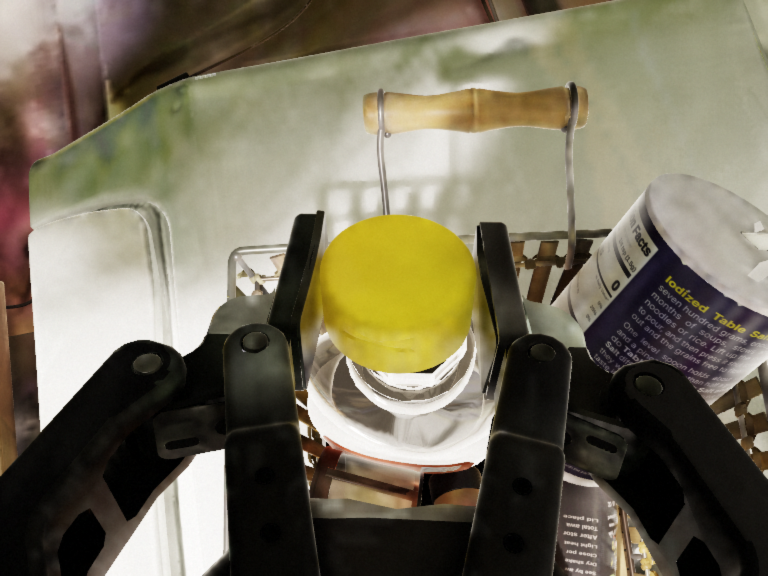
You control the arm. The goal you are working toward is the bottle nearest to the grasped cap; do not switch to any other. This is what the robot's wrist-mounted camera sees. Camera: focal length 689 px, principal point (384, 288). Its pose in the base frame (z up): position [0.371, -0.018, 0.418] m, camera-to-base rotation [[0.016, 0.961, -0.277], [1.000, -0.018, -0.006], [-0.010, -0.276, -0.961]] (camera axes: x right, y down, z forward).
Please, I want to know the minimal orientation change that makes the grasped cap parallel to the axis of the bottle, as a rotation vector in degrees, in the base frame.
[1, 25, 0]
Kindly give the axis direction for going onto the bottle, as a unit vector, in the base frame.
[0.00, 0.00, -1.00]
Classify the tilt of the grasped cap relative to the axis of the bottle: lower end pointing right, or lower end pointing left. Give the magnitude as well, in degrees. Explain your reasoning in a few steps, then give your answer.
Lower end at (397, 312)
10 mm back along its center line: (397, 284)
If it were straight, that would be at (397, 301)
The difference has a component of 0.4 px right
At about 4.52 px/mm, that's 0.4 / 4.52 = 0.1 mm
Its back end leans asin(0.1 / 10) = 1° that way, so its lower end points left
Answer: Left, 1°
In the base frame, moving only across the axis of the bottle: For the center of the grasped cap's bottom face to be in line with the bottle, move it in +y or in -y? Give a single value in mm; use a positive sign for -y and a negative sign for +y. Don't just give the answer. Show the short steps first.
Move right ≈ 4.0 mm, along [0.02, 1.00, 0.00]
Move down in the image ≈ 0.2 mm, along [1.00, -0.02, 0.00]
y: 4.0 × 1.0 + 0.2 × -0.02 = 4.0 mm
Answer: -4.0
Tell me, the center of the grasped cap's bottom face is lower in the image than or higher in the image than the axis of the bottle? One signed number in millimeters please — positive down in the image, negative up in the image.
-0.2
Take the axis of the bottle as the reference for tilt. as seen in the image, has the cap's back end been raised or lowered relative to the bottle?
it's been raised.
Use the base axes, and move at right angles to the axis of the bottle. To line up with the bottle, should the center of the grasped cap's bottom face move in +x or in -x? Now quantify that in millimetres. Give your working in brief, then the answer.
Move right ≈ 4.0 mm, along [0.02, 1.00, 0.00]
Move down in the image ≈ 0.2 mm, along [1.00, -0.02, 0.00]
x: 4.0 × 0.02 + 0.2 × 1.0 = 0.3 mm
Answer: +x, 0.3 mm
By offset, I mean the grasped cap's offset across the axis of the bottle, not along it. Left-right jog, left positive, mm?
-4.0 mm
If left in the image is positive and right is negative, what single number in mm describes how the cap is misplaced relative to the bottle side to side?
+4.0 mm
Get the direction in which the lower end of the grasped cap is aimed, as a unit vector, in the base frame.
[0.42, -0.02, -0.91]
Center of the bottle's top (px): (412, 324)
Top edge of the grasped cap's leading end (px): (396, 259)
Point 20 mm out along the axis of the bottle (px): (415, 304)
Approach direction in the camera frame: [0.01, 0.28, 0.96]
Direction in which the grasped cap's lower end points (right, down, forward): [0.00, 0.66, 0.76]
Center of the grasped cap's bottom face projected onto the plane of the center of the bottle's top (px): (396, 324)
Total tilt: 25°
